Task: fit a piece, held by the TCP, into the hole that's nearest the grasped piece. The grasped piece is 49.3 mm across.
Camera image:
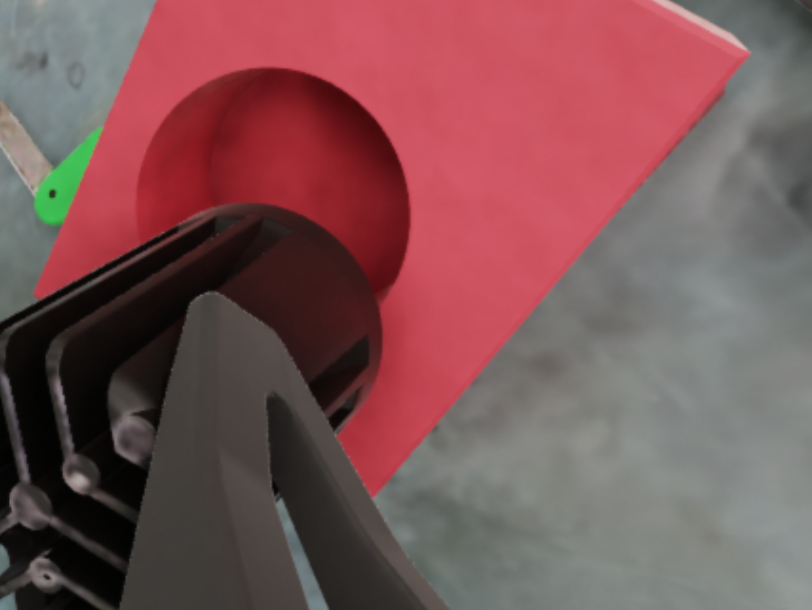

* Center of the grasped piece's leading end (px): [251, 333]
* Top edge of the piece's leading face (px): [262, 202]
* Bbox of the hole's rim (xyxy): [136, 67, 410, 355]
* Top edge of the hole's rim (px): [274, 67]
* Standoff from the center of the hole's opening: 4.6 mm
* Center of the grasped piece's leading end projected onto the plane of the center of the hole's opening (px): [260, 325]
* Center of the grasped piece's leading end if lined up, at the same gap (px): [253, 225]

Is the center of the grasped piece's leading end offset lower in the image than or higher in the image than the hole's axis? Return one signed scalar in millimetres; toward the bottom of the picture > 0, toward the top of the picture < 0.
20.6

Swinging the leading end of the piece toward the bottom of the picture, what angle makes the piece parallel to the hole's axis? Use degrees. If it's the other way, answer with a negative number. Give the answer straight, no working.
-2

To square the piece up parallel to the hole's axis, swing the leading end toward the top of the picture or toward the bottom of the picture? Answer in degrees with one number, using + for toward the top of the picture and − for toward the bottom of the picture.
2
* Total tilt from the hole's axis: 2°
